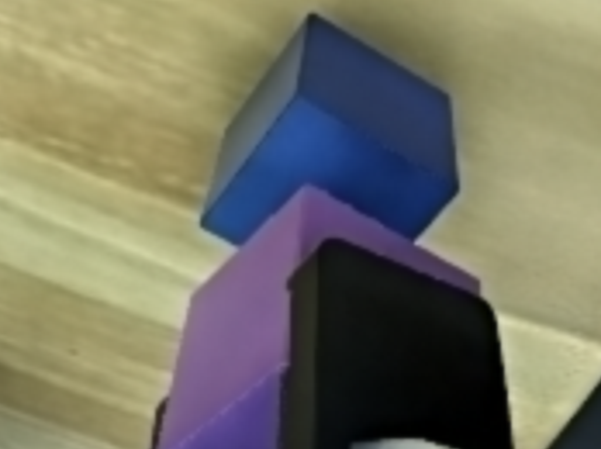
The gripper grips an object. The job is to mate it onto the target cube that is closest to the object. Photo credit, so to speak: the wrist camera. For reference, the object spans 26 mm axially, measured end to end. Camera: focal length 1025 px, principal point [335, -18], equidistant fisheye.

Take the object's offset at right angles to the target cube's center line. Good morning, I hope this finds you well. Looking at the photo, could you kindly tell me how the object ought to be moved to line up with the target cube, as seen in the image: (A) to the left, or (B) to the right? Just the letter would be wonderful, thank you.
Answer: A

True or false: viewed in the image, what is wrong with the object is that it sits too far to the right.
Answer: True

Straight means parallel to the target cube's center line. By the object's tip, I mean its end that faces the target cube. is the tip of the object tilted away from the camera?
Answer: no

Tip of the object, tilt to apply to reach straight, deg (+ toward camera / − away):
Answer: -8°

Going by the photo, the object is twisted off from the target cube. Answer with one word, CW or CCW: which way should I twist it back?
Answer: CCW

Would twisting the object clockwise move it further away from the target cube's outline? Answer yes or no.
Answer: Yes

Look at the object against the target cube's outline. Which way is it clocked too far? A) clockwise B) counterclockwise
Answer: A
